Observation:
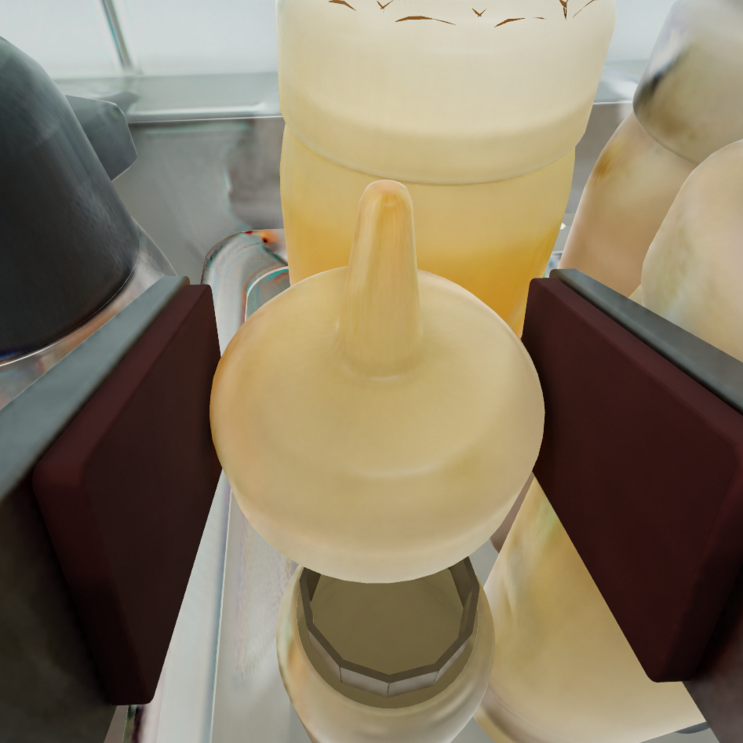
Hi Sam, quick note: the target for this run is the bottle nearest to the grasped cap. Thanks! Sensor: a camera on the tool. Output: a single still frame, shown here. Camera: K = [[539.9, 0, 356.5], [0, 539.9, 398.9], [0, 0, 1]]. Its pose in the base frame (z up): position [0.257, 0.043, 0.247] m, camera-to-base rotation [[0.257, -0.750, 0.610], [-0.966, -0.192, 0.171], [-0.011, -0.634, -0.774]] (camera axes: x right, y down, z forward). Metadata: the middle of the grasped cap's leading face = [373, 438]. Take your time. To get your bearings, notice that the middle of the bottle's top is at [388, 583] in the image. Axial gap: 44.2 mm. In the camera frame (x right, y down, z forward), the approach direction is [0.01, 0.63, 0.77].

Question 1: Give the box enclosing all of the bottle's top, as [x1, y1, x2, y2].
[299, 503, 478, 681]
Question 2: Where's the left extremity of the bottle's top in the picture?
[300, 576]
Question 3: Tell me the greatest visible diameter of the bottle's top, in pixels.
180 px
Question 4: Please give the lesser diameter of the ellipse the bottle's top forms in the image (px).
170 px
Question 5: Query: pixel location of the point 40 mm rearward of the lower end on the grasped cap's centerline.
[386, 200]
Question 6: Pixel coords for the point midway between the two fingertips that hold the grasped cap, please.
[371, 362]
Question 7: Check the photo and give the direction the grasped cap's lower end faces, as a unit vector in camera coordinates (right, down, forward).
[0.00, 0.57, 0.82]
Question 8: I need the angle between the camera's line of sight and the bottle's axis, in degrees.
21°
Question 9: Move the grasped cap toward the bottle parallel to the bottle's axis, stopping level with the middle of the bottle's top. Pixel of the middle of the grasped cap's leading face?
[371, 560]
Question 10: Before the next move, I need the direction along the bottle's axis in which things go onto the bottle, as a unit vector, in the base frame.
[0.00, 0.00, -1.00]
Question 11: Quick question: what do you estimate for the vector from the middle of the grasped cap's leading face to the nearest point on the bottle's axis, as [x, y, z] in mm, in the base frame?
[-3.7, -4.7, 0.0]
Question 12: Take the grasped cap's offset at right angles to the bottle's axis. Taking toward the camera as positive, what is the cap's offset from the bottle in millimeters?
-4.5 mm
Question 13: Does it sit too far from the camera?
Yes.
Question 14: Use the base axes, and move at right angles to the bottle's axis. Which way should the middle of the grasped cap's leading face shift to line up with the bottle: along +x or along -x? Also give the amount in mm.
-x, 3.7 mm
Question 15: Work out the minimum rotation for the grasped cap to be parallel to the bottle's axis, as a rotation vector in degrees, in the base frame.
[-2, 4, 0]
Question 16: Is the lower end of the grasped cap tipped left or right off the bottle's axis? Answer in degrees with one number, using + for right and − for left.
-1
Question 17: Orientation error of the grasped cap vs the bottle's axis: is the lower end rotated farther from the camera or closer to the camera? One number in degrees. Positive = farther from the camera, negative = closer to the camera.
5
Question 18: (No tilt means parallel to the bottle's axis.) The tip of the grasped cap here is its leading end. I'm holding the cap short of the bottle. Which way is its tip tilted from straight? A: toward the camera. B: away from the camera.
B
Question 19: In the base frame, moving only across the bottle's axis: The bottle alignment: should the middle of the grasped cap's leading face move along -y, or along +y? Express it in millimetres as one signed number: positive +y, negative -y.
-4.7
